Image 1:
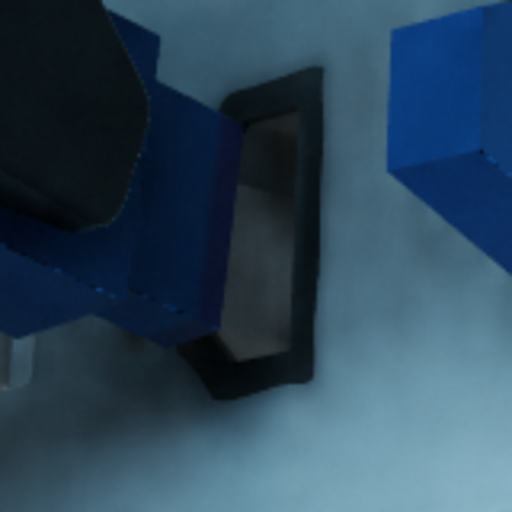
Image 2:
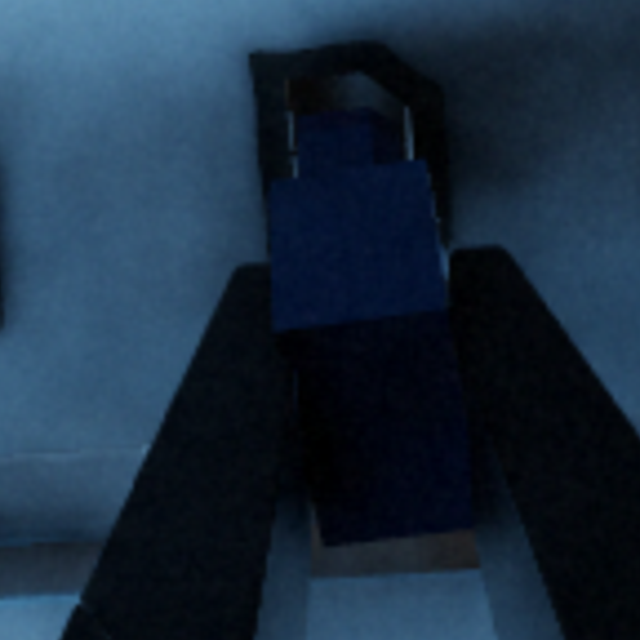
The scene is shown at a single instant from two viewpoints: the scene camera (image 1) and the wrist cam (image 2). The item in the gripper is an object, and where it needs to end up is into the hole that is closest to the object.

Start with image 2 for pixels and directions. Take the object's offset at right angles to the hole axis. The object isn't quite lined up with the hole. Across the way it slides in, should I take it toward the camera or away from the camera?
away

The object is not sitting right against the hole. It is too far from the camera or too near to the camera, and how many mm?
Too near to the camera, by 1.0 mm.

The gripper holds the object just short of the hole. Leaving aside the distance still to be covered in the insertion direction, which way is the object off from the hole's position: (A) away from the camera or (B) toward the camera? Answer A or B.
B

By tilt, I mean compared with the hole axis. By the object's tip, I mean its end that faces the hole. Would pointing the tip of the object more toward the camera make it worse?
Yes

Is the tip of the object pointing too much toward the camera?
Yes

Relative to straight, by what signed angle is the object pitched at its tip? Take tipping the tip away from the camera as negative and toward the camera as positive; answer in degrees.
+10°
